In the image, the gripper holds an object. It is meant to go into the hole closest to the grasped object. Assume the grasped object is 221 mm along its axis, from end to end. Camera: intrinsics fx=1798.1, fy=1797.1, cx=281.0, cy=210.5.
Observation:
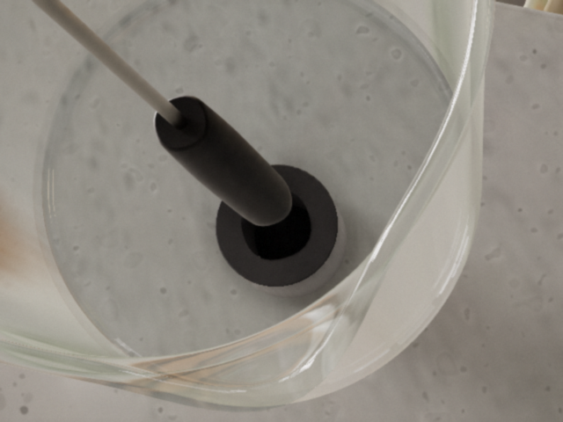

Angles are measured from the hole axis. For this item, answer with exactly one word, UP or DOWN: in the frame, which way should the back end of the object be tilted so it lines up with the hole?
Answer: DOWN

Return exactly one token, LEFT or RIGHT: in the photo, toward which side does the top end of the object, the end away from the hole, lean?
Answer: LEFT

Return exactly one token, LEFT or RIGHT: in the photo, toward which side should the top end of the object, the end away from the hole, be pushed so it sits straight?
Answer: RIGHT

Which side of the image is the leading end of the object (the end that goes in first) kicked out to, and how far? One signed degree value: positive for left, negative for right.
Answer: -5.9°

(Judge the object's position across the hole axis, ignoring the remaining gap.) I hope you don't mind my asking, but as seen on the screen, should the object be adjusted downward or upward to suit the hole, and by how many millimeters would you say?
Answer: Downward, 3.1 mm
